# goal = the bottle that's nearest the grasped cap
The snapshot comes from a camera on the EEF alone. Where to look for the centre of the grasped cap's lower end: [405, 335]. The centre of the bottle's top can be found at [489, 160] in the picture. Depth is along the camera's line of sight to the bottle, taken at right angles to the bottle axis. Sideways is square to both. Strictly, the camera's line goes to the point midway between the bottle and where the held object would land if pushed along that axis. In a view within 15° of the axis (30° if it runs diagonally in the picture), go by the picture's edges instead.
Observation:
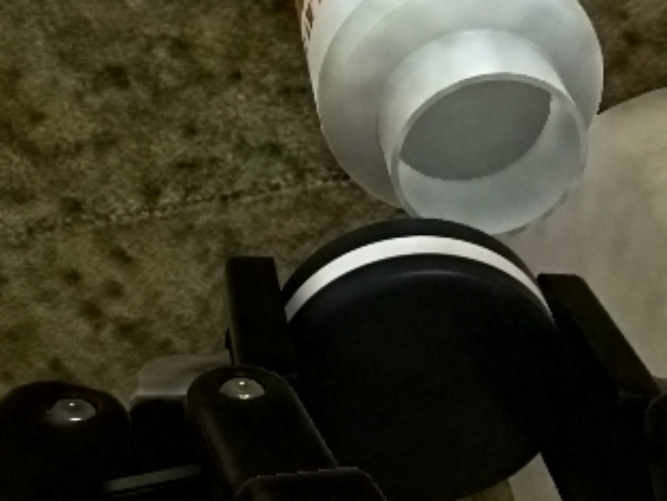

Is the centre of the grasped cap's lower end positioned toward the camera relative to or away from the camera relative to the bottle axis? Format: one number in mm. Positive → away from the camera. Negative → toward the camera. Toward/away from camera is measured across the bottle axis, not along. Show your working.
Leading end at [405, 335], bottle at [489, 160]
Gap along the axis ≈ 30.0 mm
Pushed straight on, it lands at [376, 219]
Its miss has a component of 21.0 px away from the camera
Scale that way ≈ 5.06 px/mm
Offset = 21.0 / 5.06 = 4.2 mm
=> 4.2
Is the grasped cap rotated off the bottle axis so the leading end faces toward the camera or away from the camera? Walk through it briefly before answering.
If it were straight, the grasped cap would be seen about 41° from end-on
It's seen about 37° from end-on
Its back end leans 41 - 37 = 4° toward the camera, so its leading end points away from the camera
=> away
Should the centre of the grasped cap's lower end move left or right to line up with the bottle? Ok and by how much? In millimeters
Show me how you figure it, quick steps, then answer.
Leading end at [405, 335], bottle at [489, 160]
Gap along the axis ≈ 30.0 mm
Pushed straight on, it lands at [376, 219]
Its miss has a component of 126.0 px left
Scale that way ≈ 6.22 px/mm
Offset = 126.0 / 6.22 = 20.3 mm
=> 20.3 mm right
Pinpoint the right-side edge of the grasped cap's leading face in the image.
[541, 294]
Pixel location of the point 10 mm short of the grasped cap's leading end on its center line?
[416, 378]
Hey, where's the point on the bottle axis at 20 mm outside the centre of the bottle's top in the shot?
[520, 230]
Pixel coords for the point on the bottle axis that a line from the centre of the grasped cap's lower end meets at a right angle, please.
[537, 271]
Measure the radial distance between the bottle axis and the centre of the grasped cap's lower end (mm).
20.7
